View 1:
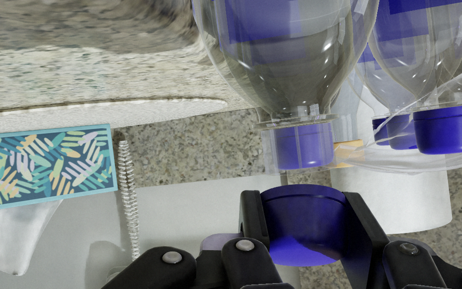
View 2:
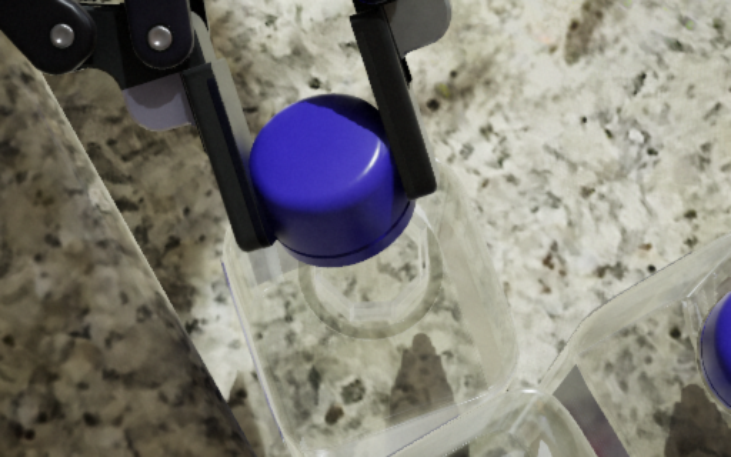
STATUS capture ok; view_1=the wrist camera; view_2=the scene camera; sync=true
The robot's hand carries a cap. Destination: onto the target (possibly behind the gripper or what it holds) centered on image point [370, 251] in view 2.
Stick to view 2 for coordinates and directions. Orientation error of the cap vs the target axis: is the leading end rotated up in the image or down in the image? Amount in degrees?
23.1° down

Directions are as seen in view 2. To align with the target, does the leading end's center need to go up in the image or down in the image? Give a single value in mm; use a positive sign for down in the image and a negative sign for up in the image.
8

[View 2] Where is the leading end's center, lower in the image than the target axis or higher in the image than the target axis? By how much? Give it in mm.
8 mm higher

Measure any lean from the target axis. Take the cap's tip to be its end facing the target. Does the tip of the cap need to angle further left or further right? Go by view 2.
Further left
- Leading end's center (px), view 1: (300, 200)
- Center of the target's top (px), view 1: (301, 171)
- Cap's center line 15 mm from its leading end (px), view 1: (301, 243)
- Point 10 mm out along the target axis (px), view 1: (304, 198)
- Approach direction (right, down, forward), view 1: [-0.12, -0.99, -0.01]
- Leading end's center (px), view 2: (344, 205)
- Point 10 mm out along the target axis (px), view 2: (370, 241)
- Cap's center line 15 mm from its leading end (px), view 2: (323, 161)
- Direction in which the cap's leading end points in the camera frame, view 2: [0.26, 0.57, 0.78]
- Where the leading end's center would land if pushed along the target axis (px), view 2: (344, 215)
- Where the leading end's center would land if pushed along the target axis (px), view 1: (296, 173)

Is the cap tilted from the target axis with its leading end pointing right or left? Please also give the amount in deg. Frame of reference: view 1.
4.1° right

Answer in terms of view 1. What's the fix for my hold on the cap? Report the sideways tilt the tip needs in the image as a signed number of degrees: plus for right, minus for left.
-4.1°
